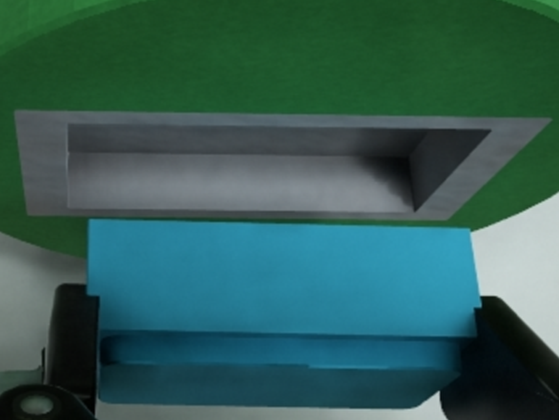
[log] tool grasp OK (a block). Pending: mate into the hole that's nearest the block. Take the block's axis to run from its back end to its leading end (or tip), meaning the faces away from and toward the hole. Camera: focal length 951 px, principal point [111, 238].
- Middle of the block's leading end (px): [263, 259]
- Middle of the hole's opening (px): [259, 172]
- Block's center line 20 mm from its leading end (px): [269, 366]
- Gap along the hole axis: 14 mm
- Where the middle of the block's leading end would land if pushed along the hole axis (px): [258, 186]
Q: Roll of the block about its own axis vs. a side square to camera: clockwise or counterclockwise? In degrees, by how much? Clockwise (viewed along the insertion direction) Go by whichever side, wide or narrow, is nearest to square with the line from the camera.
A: Clockwise, 11 deg
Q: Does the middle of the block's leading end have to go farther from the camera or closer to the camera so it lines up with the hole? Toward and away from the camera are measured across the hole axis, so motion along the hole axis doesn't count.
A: Closer
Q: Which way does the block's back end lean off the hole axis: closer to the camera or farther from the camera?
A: Closer
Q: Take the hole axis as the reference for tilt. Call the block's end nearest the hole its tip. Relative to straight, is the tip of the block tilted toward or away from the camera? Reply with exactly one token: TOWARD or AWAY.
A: AWAY
